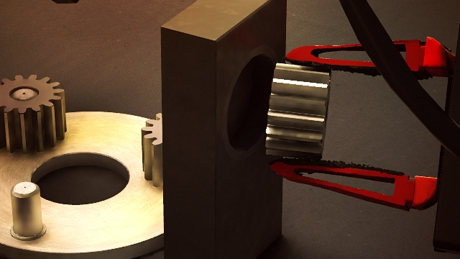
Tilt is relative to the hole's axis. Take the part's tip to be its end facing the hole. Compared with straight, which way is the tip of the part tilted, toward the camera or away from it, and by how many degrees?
Toward the camera, 21°
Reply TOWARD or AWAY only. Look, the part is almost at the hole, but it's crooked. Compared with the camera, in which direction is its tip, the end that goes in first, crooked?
TOWARD
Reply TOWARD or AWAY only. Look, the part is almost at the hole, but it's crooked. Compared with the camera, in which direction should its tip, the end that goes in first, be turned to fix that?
AWAY
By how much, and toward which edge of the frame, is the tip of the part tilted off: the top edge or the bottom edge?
9° toward the bottom edge
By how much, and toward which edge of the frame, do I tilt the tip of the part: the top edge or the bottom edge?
9° toward the top edge
